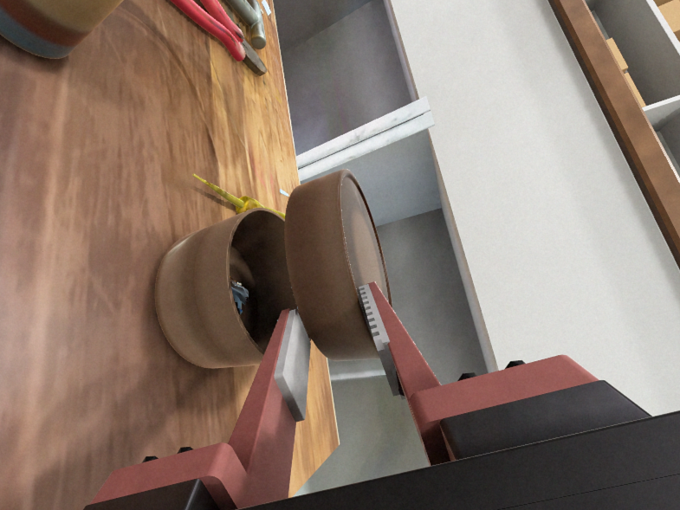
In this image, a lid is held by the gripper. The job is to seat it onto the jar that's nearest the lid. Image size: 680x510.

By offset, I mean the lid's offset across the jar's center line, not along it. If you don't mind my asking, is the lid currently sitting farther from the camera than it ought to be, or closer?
closer

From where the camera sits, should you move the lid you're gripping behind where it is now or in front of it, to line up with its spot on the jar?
Behind

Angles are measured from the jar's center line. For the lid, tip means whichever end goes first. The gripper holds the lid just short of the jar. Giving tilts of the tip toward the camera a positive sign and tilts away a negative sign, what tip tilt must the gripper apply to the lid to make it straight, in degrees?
-3°

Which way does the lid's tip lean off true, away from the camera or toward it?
Toward

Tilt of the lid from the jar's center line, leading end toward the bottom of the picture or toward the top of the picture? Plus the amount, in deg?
1° up

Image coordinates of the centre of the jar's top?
(281, 281)

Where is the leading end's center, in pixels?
(327, 269)

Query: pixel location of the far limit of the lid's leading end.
(348, 264)

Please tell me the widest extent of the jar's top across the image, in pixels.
159

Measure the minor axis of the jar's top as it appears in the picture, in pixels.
85

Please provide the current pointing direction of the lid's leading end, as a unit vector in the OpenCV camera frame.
[-0.91, 0.22, 0.36]

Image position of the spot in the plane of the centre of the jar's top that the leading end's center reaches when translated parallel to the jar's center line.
(276, 281)

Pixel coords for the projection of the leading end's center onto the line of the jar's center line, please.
(331, 269)

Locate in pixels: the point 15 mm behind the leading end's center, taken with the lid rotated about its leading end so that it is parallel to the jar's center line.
(351, 263)
